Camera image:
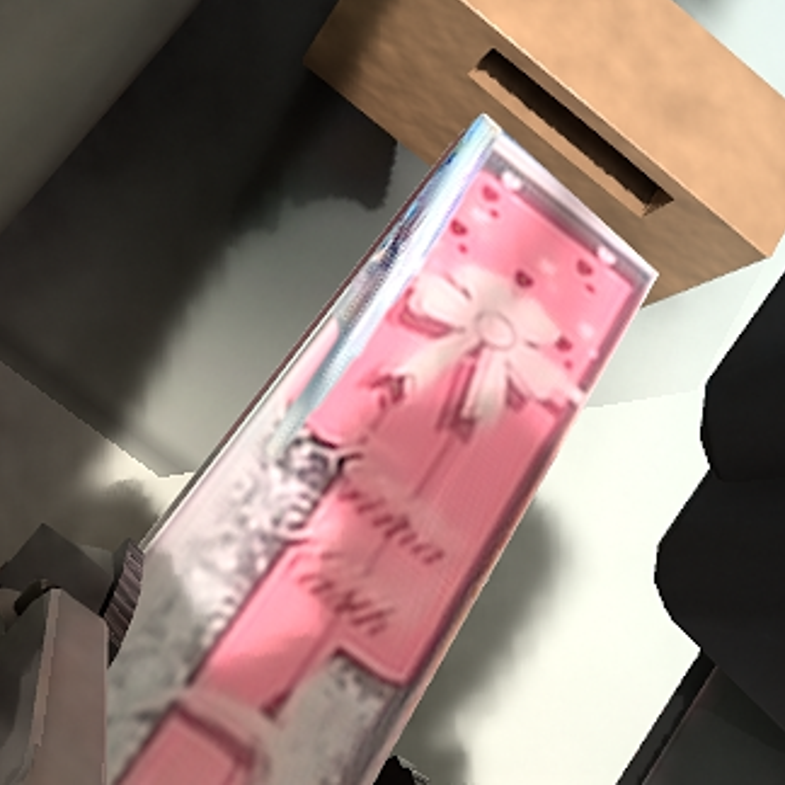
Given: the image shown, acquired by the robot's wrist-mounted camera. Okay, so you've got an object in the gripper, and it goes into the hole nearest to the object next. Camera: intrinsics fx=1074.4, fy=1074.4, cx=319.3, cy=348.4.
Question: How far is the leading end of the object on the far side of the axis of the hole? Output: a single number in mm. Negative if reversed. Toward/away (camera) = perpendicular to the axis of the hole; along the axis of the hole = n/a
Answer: -2.0

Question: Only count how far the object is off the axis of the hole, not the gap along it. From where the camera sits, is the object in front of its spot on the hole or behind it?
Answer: in front

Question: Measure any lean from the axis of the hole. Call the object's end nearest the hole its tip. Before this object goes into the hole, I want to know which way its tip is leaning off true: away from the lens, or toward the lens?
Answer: Away from the lens

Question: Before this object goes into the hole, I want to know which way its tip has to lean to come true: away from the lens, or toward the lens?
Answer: Toward the lens

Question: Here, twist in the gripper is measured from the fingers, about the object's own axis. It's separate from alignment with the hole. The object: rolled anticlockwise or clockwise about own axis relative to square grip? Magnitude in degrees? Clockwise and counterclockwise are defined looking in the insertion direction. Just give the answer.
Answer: 1.7° clockwise

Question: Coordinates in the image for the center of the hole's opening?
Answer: x=569, y=135

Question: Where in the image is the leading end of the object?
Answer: x=556, y=205

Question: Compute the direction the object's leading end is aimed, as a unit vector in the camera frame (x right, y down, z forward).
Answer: [0.53, -0.69, 0.49]

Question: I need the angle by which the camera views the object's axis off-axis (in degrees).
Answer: 47.1

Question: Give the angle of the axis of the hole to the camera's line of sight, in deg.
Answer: 54.4

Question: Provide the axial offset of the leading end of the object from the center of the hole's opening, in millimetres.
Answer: 17.4

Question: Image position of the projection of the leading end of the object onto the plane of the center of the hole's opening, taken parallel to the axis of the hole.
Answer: x=595, y=144

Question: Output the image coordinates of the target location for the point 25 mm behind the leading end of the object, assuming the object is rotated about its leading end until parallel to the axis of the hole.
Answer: x=496, y=297
